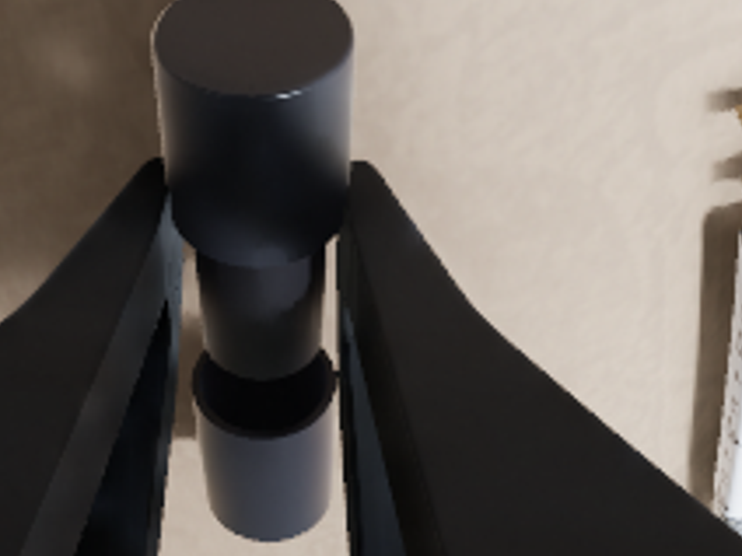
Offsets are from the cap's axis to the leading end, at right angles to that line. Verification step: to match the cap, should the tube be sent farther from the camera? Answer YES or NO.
YES
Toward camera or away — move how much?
2 mm away from the camera.
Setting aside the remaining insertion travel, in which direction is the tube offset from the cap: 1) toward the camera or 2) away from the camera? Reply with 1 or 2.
1
